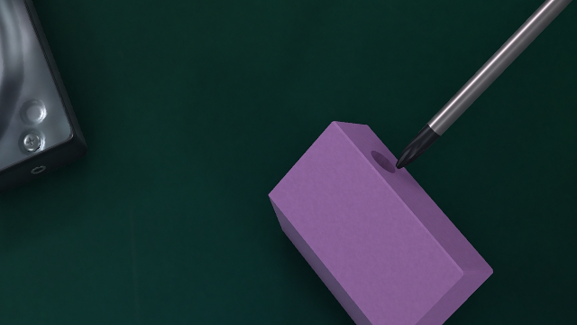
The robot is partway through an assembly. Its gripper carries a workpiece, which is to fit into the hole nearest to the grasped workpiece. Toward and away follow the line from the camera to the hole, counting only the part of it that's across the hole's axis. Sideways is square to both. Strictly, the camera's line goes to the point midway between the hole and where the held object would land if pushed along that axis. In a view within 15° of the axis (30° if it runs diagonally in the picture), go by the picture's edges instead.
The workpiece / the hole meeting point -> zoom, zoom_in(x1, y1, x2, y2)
zoom_in(340, 100, 460, 220)
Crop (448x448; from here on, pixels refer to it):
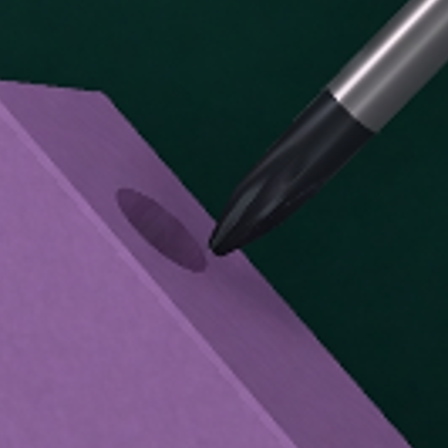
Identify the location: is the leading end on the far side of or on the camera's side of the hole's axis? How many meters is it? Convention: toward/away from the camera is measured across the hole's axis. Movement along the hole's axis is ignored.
0.0017 m to the far side
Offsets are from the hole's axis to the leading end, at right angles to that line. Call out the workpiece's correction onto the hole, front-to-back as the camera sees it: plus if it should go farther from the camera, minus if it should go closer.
-1.7 mm
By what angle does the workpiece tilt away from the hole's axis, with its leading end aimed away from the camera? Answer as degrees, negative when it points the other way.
-7
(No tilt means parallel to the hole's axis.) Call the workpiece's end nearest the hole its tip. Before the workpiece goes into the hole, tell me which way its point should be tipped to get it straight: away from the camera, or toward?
Away
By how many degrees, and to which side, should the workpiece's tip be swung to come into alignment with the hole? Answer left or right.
2 degrees, right
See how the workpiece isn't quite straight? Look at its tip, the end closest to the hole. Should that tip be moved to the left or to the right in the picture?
Right
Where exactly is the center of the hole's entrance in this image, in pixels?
(161, 229)
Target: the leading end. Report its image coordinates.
(214, 251)
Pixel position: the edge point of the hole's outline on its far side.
(174, 216)
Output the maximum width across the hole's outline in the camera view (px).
118
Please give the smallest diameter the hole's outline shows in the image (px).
37
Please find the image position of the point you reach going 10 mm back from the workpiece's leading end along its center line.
(313, 150)
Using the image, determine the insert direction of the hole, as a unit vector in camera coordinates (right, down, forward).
[-0.62, 0.70, 0.35]
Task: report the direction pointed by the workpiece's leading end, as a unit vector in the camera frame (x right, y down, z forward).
[-0.67, 0.70, 0.24]
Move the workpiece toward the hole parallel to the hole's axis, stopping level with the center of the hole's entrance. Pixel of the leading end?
(206, 259)
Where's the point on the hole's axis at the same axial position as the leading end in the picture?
(169, 221)
